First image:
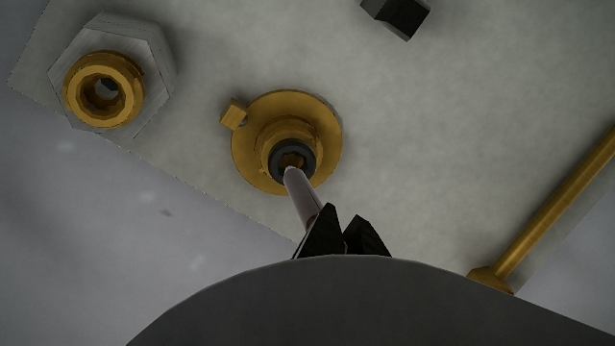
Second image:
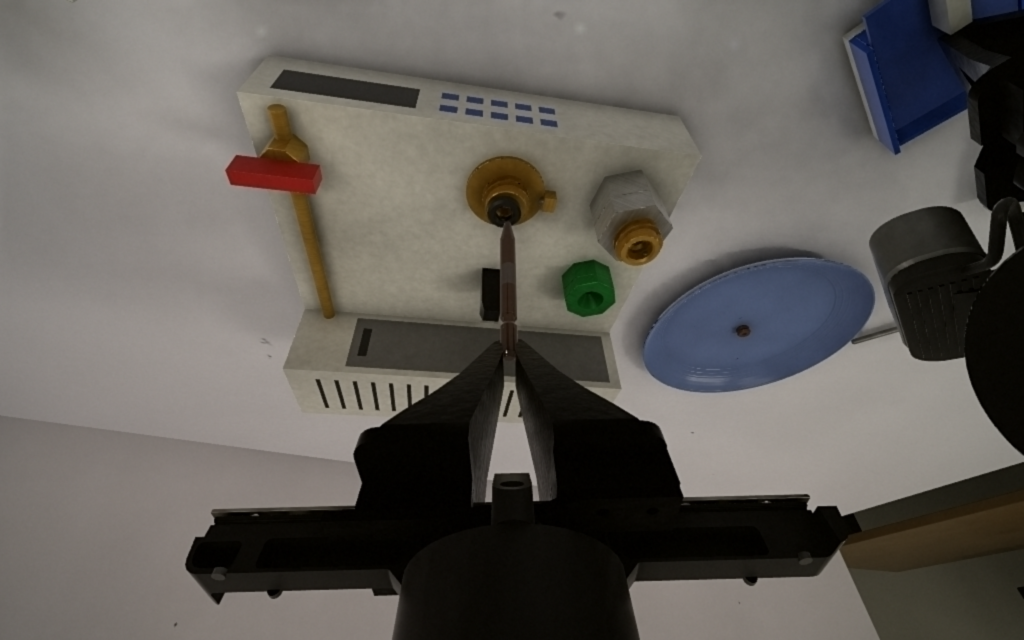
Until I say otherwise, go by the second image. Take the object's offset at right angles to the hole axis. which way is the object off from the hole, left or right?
right
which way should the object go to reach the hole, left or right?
left
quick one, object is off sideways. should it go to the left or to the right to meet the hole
to the left
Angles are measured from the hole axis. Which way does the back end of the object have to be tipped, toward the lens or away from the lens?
Toward the lens
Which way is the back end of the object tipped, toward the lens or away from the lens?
Away from the lens
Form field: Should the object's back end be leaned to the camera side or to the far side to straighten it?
The back end should be leaned 8.6° to the camera side.
